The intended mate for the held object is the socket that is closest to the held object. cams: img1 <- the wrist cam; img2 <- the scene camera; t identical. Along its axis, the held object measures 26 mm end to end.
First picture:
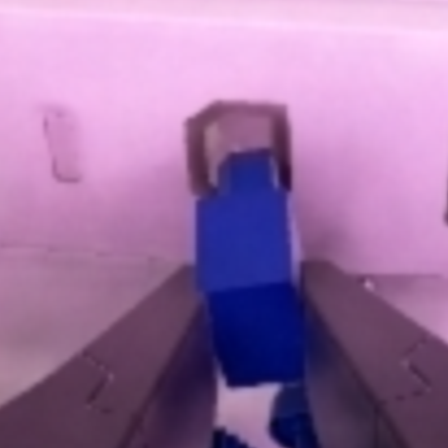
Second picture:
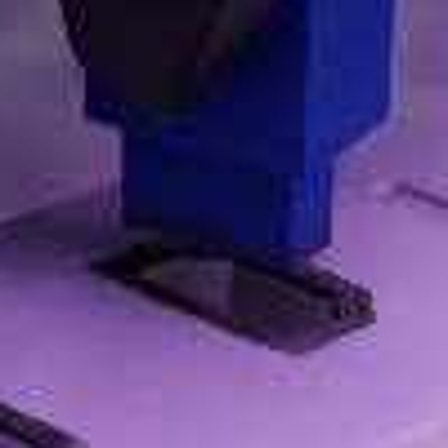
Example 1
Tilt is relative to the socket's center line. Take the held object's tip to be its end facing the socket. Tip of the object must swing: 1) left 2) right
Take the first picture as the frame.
2
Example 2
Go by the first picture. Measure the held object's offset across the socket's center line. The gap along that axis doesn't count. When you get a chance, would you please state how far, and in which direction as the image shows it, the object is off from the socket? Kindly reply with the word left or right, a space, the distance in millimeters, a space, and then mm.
right 2.8 mm
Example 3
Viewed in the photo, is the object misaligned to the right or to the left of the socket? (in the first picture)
Right
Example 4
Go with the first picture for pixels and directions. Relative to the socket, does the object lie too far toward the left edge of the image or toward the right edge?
It lies too far toward the right edge.
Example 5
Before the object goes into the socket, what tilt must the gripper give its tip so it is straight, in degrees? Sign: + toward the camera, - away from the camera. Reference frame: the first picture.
+2°
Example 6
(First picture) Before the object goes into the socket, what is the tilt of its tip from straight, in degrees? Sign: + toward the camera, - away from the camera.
-2°
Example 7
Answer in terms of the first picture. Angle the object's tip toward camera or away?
toward
